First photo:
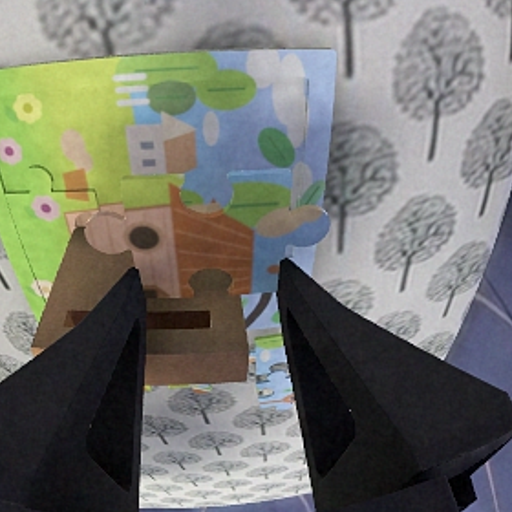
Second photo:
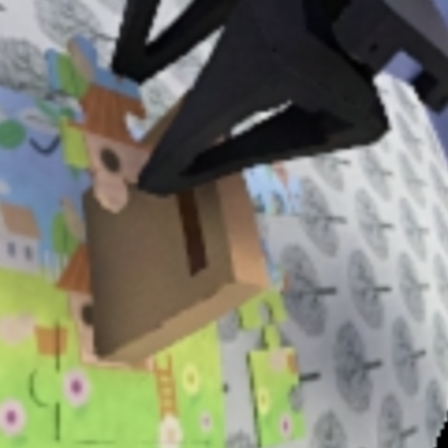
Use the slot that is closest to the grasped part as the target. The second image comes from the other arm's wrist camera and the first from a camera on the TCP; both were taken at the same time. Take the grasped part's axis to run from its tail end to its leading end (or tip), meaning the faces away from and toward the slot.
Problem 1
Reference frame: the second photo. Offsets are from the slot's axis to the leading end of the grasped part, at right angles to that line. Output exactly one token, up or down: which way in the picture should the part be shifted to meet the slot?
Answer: down
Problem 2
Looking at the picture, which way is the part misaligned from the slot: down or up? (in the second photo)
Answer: Up
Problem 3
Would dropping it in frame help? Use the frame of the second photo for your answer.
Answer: Yes
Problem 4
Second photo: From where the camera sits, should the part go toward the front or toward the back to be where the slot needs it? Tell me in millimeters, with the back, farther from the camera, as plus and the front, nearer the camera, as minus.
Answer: -17.6 mm
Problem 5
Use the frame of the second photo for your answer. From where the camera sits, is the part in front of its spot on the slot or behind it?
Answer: behind
